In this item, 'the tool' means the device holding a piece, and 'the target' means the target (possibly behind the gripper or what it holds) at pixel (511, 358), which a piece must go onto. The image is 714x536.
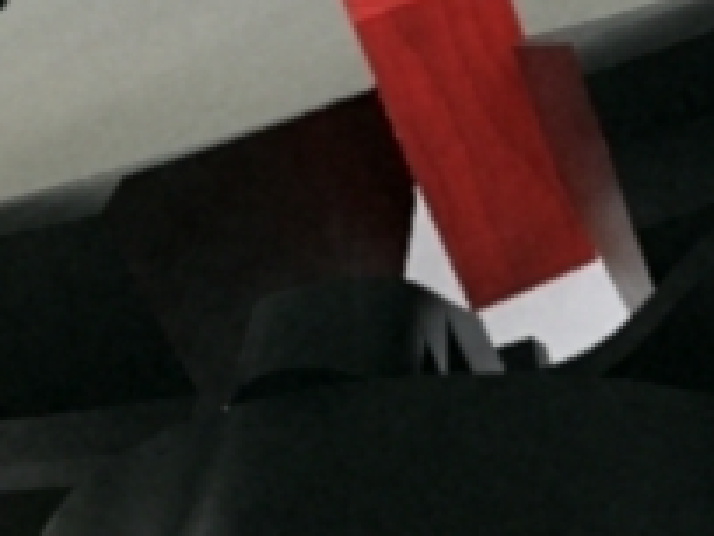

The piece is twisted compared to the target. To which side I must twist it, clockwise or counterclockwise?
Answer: Clockwise
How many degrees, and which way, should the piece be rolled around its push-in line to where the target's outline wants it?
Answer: 13.2° clockwise.
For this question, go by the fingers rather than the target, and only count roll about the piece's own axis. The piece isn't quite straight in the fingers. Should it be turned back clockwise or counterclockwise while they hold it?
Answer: It should be turned back clockwise, 12.3 degrees.
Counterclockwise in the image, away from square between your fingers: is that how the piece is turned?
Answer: Yes
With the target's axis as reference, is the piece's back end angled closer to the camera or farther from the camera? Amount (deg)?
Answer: farther, 1.6°
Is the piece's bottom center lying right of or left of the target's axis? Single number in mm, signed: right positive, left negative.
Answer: 6.4
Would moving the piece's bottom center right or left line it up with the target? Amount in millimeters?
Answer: left, 6.4 mm
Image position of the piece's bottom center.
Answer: [497, 216]
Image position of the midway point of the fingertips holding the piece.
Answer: [458, 80]
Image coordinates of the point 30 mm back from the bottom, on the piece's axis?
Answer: [436, 55]
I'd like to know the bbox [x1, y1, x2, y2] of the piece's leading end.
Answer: [413, 135, 600, 315]
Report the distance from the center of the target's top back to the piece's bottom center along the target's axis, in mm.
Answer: 31.3 mm
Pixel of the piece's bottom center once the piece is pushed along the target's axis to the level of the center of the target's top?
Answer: [548, 347]
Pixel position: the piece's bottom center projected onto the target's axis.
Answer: [457, 229]
